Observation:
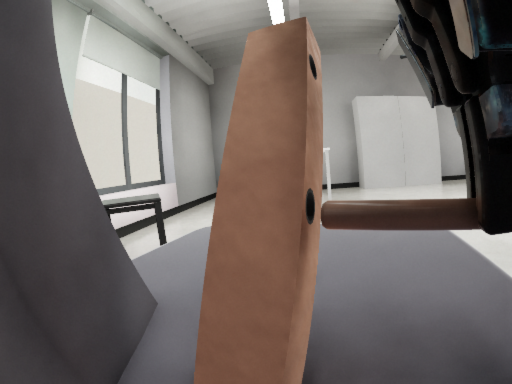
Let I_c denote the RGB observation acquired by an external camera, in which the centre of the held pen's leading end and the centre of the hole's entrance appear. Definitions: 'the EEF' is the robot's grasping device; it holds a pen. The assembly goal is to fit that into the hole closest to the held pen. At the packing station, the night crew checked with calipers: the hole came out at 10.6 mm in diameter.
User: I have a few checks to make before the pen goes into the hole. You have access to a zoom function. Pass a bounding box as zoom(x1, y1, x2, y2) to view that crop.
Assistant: zoom(270, 130, 430, 290)
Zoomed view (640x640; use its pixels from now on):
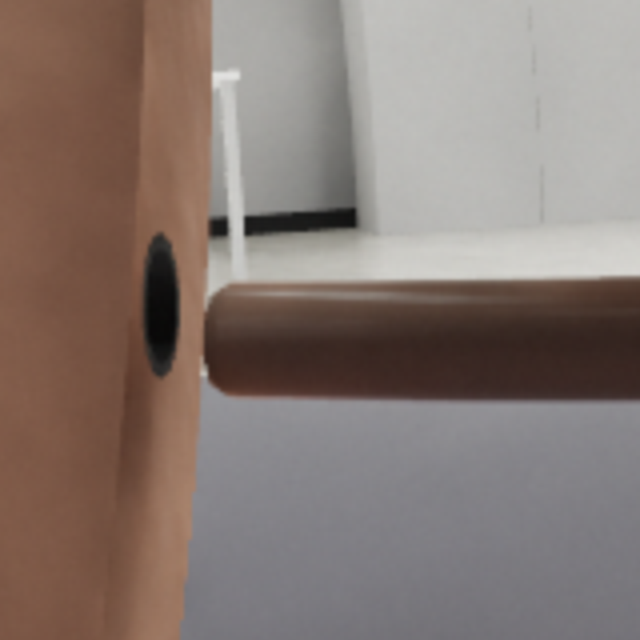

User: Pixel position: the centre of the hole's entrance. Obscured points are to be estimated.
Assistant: (162,305)

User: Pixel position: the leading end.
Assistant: (215,339)

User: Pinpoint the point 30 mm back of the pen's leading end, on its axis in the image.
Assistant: (580,339)

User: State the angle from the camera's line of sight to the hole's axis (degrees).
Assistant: 75°

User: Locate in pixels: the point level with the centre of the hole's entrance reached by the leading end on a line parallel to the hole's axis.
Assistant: (149,339)

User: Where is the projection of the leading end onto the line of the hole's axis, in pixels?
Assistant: (225,304)
